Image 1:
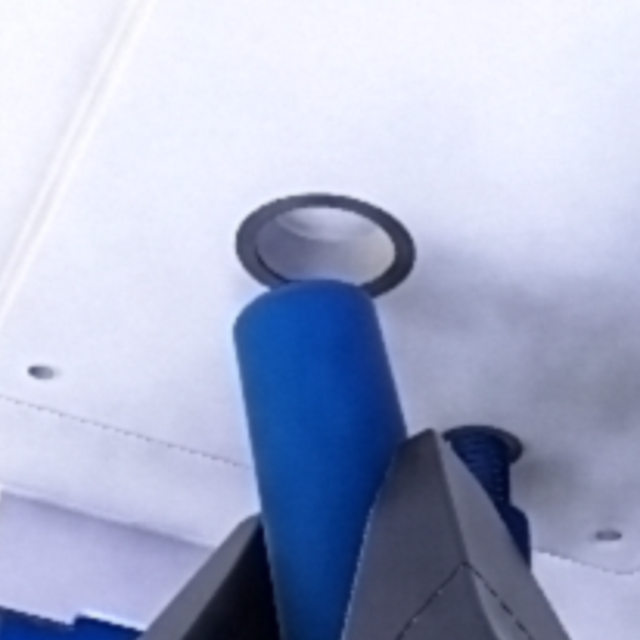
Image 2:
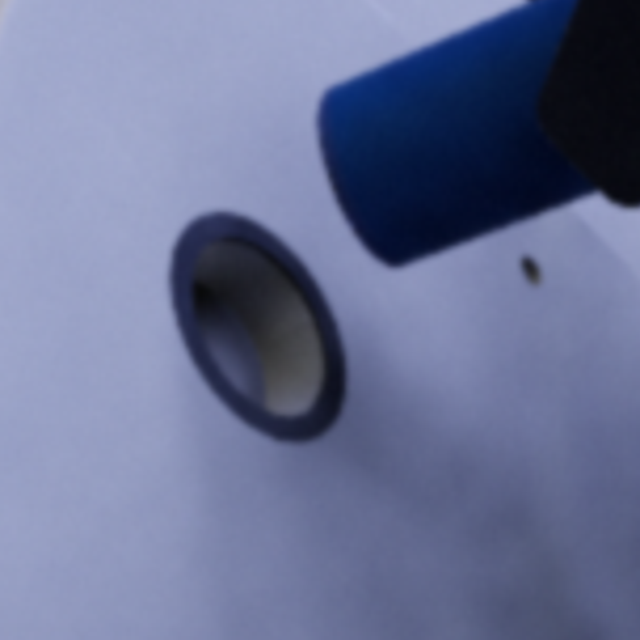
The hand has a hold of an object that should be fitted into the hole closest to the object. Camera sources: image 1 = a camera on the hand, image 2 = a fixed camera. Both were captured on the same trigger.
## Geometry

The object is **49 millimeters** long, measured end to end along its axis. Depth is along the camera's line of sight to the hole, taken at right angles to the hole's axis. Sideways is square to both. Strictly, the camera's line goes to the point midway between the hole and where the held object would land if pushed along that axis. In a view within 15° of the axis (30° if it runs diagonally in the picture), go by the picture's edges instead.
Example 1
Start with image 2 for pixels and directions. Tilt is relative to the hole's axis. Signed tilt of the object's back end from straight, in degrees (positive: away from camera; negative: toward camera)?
+11.7°

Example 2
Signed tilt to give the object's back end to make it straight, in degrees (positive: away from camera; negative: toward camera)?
-11.7°

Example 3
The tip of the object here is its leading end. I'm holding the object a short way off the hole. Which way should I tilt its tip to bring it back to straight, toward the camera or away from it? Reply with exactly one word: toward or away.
away

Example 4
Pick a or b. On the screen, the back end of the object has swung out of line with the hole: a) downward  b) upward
a

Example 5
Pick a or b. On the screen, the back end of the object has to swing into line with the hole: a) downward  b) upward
b

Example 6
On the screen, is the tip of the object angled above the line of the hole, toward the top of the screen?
Yes

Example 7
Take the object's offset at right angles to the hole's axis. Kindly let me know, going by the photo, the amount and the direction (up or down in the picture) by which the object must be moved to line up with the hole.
Down, 7 mm

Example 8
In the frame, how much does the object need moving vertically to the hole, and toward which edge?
7 mm, toward the bottom edge
